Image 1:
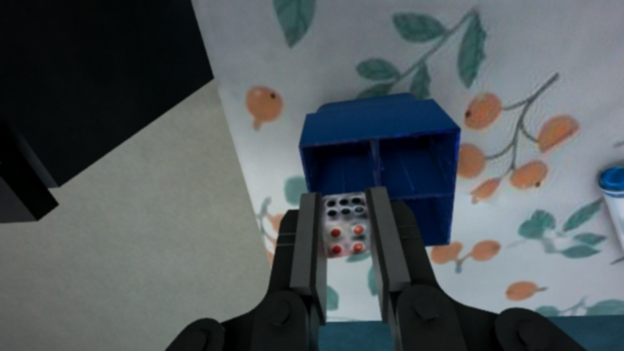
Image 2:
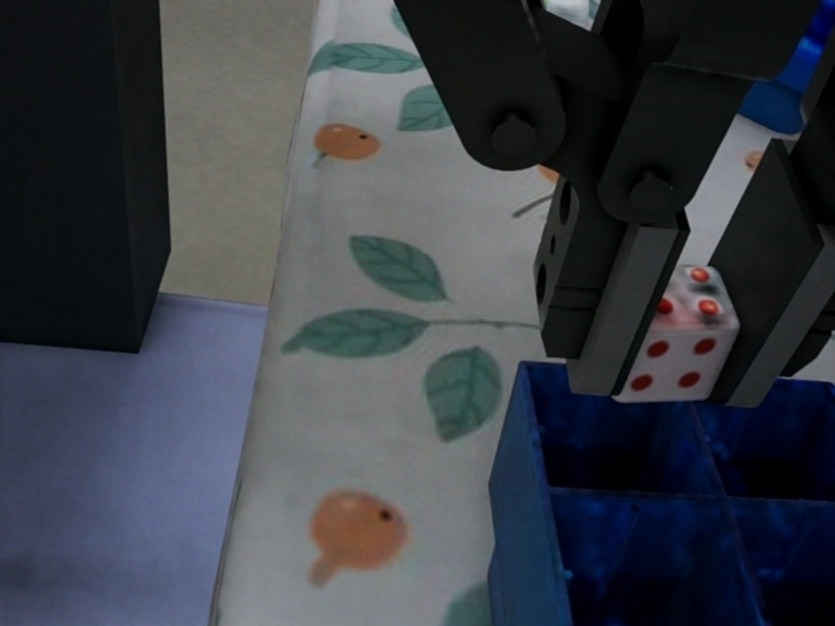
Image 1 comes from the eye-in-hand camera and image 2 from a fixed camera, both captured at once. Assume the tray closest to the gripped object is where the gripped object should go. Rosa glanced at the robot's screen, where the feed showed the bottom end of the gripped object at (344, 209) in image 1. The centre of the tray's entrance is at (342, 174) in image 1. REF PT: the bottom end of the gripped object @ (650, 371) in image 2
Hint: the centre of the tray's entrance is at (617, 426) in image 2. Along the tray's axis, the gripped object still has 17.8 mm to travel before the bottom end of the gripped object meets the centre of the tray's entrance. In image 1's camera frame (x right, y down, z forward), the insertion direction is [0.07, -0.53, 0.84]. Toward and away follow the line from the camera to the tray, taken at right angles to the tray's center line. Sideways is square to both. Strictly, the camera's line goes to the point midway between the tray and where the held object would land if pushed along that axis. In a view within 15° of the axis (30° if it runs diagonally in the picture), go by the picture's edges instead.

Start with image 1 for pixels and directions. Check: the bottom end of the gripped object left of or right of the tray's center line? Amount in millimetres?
0 mm

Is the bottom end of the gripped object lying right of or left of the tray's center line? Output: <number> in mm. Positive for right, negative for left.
0

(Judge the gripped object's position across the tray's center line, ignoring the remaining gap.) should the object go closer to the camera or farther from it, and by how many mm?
closer to the camera, 4 mm

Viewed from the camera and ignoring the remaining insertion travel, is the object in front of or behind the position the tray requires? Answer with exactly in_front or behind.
behind

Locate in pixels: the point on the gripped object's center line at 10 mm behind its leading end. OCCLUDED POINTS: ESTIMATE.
(345, 228)

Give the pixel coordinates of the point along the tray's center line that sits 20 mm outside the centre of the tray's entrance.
(343, 204)

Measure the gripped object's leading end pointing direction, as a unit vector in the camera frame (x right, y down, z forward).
[0.06, -0.54, 0.84]

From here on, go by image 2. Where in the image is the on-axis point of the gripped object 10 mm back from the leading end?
(668, 325)

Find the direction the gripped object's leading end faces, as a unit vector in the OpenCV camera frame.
[-0.13, 0.75, 0.65]

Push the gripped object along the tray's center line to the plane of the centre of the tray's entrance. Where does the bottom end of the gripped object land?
(623, 445)

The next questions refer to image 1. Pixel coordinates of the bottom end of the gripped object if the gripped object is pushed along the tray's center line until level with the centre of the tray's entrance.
(343, 183)
